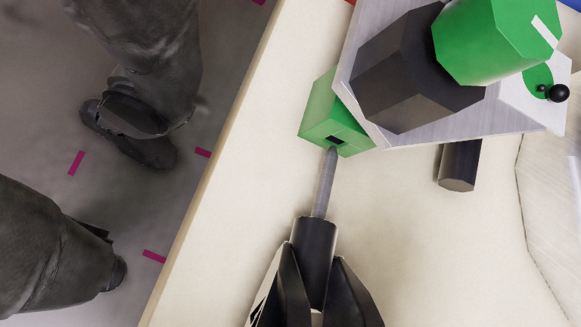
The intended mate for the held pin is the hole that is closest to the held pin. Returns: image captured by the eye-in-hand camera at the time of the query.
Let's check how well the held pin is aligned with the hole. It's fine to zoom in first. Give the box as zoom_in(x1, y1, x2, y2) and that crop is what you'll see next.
zoom_in(280, 130, 390, 240)
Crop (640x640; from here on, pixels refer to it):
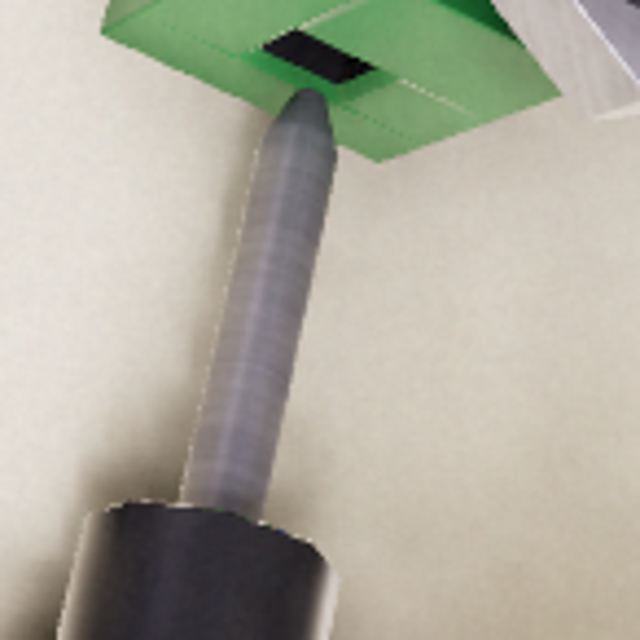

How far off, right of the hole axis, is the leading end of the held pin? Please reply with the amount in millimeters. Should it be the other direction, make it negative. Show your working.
Leading end at [310, 92], hole at [318, 64]
Gap along the axis ≈ 2.0 mm
Pushed straight in, it lands at [319, 63]
Its miss has a component of 0.9 px right
Scale that way ≈ 16.13 px/mm
Offset = 0.9 / 16.13 = 0.1 mm
Final answer: 0.1

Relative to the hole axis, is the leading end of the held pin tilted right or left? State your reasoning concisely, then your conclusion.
Leading end at [310, 92]
30 mm back along its center line: [211, 555]
If it were straight, that would be at [177, 553]
The difference has a component of 32.3 px right
At about 17.29 px/mm, that's 32.3 / 17.29 = 1.9 mm
Its back end leans asin(1.9 / 30) = 4° that way, so its leading end points left
Final answer: left
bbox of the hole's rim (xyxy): [252, 31, 384, 95]
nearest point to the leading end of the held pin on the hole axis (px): [309, 92]
